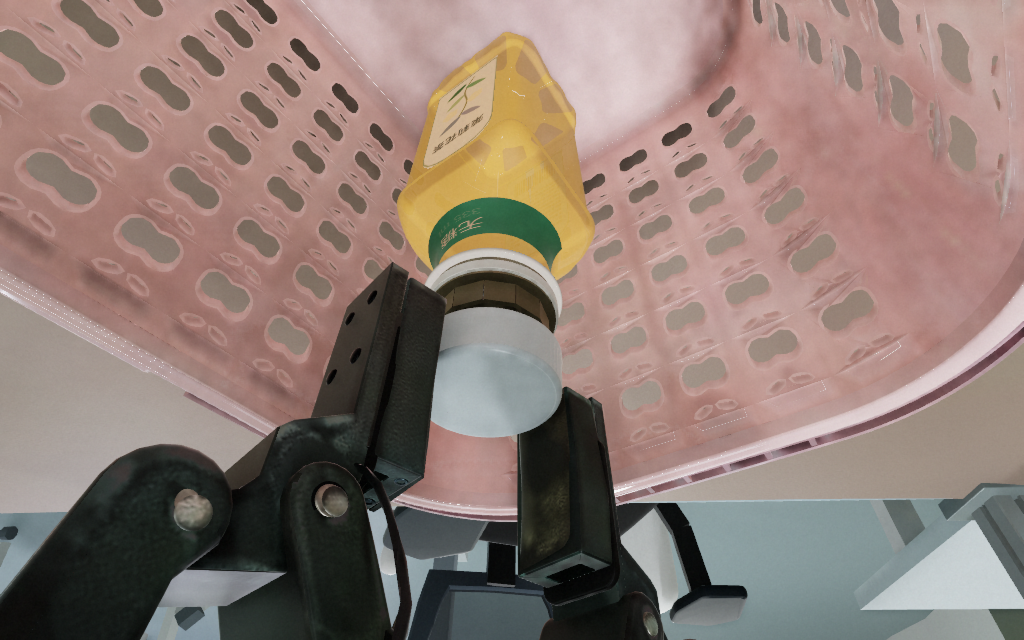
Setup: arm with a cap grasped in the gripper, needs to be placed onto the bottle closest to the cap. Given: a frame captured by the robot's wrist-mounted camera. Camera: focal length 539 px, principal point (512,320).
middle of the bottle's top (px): (490,342)
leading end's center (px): (488,358)
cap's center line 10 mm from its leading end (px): (487,389)
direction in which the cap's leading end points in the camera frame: [0.01, -0.71, 0.70]
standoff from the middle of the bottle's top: 9 mm
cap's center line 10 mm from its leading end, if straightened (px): (486,388)
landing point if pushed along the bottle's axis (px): (490,334)
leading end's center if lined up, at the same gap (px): (488,366)
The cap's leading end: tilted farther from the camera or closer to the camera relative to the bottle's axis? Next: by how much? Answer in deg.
0°
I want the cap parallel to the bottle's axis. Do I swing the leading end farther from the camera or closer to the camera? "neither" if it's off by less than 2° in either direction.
neither
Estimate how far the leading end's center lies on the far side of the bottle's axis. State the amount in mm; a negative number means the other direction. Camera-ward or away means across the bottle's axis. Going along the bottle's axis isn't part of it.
-3
